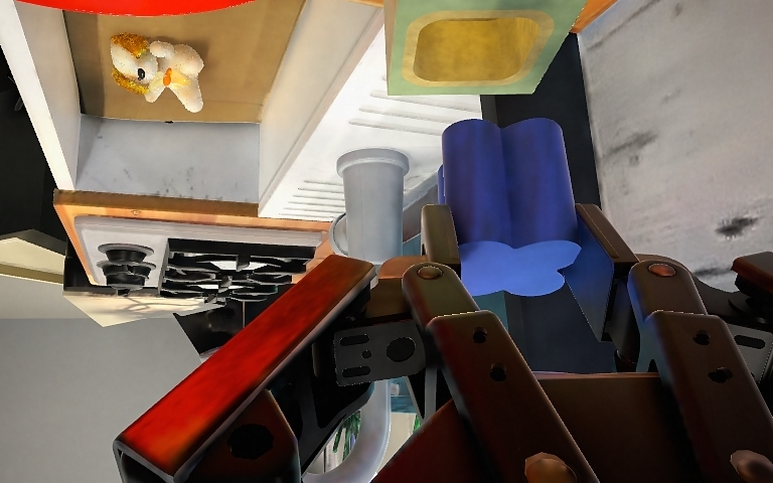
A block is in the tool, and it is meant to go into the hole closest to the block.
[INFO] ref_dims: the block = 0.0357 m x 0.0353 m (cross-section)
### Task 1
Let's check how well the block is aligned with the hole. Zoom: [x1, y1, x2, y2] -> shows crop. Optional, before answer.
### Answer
[260, 0, 690, 430]
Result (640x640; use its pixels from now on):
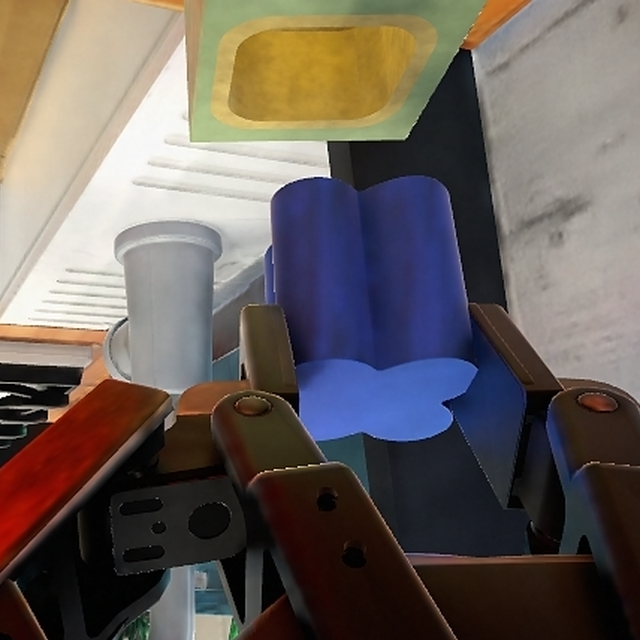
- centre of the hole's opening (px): [317, 78]
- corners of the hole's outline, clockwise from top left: [240, 27], [427, 26], [379, 119], [224, 121]
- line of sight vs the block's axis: 54 deg
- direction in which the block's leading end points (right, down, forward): [0.00, -0.88, 0.48]
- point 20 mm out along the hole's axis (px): [323, 163]
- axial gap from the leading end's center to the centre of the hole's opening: 35.0 mm
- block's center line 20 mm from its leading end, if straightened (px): [359, 324]
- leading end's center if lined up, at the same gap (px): [328, 230]

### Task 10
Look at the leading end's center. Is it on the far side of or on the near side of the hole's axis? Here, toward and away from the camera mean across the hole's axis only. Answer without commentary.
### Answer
far side

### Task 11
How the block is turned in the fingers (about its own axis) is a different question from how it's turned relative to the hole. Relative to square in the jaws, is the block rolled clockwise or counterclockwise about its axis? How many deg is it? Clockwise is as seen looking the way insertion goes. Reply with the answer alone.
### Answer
clockwise, 1 deg

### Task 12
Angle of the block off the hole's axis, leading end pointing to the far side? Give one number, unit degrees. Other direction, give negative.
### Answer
15

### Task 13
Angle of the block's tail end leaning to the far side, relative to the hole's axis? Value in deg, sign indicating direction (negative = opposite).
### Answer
-15

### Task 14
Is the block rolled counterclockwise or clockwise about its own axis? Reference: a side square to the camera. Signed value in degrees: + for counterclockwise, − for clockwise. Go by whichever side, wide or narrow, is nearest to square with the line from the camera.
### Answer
-12
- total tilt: 15 deg
